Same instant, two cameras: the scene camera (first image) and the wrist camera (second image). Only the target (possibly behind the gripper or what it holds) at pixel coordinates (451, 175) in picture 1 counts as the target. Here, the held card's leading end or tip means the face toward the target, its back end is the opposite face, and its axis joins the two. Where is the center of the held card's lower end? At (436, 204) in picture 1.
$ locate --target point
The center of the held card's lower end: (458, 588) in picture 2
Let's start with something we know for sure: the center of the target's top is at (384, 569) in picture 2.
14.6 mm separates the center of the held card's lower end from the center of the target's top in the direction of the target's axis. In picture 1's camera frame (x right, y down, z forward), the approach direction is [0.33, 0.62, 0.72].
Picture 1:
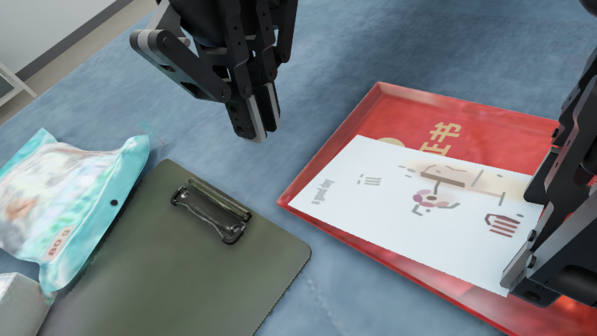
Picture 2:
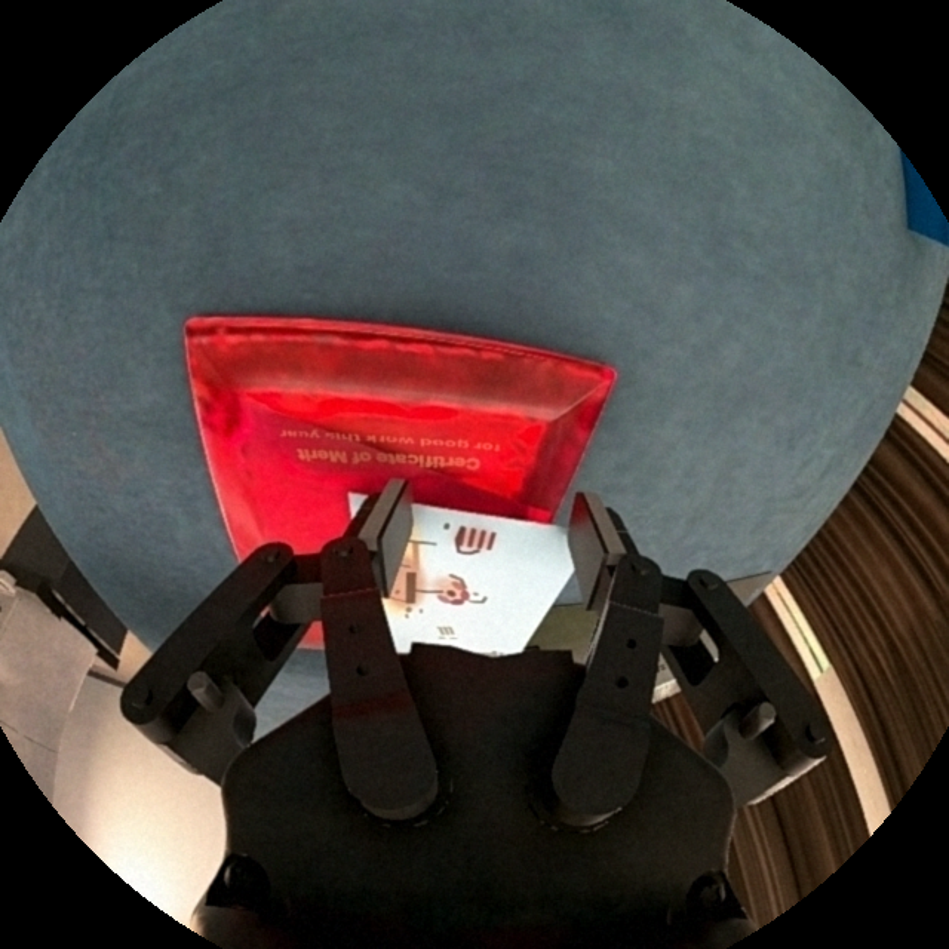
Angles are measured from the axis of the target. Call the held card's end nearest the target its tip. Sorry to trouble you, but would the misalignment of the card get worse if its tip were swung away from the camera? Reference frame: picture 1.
No

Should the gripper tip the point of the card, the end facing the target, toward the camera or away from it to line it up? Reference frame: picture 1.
Away from it

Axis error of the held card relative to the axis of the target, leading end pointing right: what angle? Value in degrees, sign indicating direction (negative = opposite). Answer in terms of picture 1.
-2

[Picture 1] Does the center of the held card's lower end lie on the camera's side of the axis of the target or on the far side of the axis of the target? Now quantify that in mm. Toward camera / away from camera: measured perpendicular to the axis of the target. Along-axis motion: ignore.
camera's side, 33.0 mm

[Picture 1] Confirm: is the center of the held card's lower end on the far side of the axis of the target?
no

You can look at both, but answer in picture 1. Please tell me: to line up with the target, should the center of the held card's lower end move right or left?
right

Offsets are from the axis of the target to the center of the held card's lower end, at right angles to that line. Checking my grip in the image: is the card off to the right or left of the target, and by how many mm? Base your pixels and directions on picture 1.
Left, 10.4 mm

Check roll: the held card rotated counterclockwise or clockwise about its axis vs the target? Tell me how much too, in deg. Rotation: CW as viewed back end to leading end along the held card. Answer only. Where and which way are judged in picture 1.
counterclockwise, 4°

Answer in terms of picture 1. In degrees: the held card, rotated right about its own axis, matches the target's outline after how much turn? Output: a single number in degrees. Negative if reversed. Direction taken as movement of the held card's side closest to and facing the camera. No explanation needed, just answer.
-4
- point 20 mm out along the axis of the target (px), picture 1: (451, 157)
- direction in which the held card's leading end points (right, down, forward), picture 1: [0.25, 0.77, 0.59]
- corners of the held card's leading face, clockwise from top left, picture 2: (348, 492), (597, 528), (526, 640), (370, 620)
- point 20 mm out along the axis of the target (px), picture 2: (384, 604)
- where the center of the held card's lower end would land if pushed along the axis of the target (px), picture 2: (455, 563)
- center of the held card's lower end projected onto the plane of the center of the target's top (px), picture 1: (437, 216)

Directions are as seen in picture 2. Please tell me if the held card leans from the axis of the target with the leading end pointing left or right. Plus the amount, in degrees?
right, 12°

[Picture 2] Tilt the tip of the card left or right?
Left
